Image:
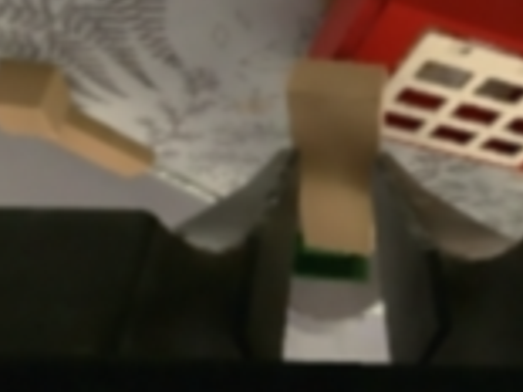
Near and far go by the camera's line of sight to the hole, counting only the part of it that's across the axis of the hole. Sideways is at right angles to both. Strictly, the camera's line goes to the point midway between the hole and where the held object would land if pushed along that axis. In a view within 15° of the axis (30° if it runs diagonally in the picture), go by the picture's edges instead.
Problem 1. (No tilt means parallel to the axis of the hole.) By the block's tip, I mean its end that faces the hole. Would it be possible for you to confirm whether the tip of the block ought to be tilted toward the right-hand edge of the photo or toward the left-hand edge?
It ought to be tilted toward the left-hand edge.
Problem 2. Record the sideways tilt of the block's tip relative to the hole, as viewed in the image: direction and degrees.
Right, 13°
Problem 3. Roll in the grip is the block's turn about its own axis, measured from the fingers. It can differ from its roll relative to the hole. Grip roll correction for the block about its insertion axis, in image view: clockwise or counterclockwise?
counterclockwise
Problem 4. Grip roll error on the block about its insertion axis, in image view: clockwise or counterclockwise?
clockwise
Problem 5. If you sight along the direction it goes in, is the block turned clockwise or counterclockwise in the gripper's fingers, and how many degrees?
Clockwise, 10 degrees
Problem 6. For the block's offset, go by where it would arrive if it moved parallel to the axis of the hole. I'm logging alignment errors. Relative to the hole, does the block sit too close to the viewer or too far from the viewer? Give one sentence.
It sits too close to the viewer.
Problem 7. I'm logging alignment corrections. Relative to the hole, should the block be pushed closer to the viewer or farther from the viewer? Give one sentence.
It should be pushed farther from the viewer.
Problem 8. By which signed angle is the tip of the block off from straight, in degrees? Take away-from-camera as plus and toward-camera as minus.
-9°
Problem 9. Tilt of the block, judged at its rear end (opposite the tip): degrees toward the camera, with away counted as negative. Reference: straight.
-9°
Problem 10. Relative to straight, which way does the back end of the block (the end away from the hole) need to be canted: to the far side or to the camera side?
Camera side
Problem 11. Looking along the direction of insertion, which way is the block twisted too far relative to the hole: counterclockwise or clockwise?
clockwise
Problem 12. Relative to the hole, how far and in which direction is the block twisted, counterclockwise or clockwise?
It's twisted 10° clockwise.
